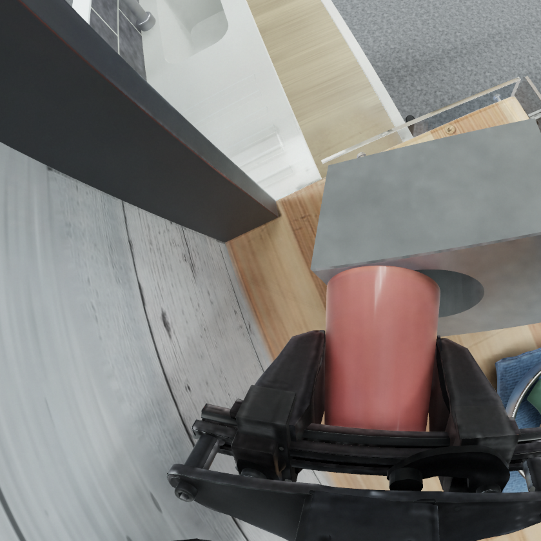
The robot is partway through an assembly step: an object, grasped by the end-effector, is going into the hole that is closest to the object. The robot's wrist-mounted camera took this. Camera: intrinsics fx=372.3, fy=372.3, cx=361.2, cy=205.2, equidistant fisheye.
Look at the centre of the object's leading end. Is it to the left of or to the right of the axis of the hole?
Left

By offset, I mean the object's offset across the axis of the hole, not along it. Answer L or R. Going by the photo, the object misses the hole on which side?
L

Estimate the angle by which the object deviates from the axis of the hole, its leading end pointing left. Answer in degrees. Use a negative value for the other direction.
0

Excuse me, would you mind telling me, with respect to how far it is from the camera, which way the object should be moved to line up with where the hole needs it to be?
Farther from the camera

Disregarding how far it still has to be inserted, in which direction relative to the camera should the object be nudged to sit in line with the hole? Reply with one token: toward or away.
away
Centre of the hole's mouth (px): (426, 297)
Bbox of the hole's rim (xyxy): [367, 269, 484, 318]
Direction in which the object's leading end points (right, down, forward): [0.08, -0.78, 0.62]
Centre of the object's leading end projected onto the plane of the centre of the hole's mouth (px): (383, 289)
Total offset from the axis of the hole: 1.78 cm
